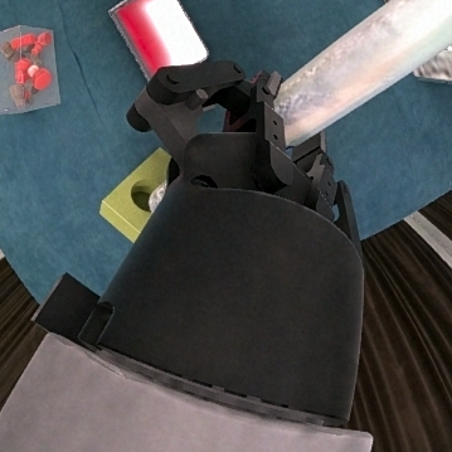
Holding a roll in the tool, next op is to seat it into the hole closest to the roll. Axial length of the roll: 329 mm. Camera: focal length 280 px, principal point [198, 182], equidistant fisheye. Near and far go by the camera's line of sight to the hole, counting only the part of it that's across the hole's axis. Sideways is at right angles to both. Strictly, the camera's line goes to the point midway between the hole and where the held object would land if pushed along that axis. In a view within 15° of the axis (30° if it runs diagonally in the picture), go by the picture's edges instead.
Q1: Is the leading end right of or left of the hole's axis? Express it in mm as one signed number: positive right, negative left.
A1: +18.7

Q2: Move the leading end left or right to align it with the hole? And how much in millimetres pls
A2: 18.7 mm left
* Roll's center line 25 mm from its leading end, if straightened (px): [171, 194]

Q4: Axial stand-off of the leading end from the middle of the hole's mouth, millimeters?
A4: Hard to tell from this far: about 0 to 13 mm. A closer look would help.
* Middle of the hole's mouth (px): [148, 195]
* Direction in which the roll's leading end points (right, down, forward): [-0.58, 0.41, 0.71]
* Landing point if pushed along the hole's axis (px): [162, 208]

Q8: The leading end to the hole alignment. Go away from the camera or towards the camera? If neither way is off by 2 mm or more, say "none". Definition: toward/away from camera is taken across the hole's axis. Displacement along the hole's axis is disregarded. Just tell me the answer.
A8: Away

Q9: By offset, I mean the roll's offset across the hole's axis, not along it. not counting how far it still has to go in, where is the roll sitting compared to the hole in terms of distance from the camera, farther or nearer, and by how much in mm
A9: nearer, 5.2 mm
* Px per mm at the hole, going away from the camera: 0.8
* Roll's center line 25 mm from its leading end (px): [177, 196]

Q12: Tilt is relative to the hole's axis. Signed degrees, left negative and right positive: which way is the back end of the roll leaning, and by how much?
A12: +12.2°
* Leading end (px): [164, 205]
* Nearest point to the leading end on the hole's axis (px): [150, 192]
